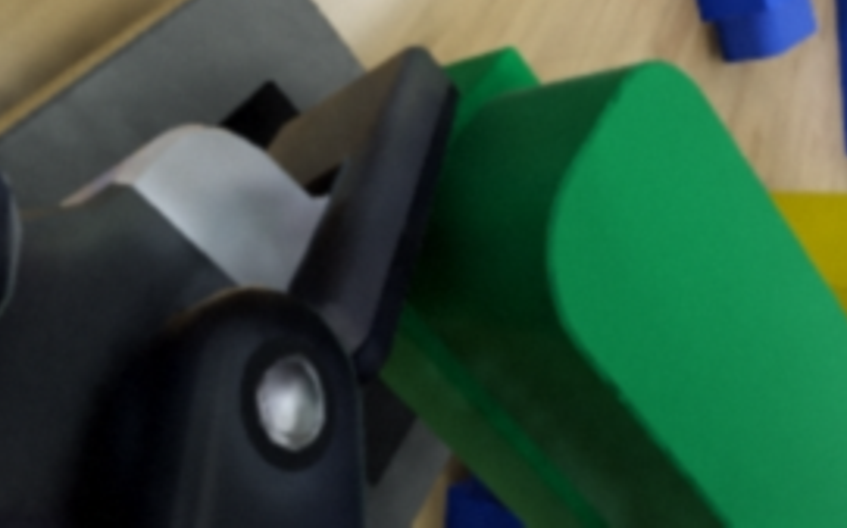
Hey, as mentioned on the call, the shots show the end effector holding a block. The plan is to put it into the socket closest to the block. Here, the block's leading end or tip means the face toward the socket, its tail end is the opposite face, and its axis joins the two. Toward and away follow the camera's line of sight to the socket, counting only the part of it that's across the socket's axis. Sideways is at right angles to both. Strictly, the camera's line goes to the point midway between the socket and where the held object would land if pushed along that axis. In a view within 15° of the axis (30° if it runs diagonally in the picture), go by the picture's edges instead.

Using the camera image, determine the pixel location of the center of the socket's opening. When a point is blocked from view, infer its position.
(322, 284)

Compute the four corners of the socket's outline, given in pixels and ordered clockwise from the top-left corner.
(101, 230), (270, 77), (473, 321), (374, 489)

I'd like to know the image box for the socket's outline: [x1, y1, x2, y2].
[101, 77, 473, 489]

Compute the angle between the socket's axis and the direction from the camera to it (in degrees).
31 deg

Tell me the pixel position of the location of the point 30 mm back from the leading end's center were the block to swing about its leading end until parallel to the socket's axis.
(693, 358)

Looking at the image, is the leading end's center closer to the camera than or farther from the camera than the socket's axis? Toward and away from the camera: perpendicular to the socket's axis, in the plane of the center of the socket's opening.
Farther

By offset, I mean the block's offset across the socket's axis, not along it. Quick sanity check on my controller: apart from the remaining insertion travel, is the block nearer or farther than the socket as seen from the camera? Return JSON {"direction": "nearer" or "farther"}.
{"direction": "farther"}

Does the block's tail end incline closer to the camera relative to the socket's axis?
Yes

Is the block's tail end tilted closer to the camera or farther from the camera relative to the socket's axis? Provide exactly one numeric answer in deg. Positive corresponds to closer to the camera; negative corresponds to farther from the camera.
5

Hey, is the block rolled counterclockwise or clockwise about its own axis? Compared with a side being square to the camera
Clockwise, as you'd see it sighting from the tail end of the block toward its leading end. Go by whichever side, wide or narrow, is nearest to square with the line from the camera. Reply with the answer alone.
Clockwise

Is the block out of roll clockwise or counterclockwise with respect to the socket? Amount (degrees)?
0 deg
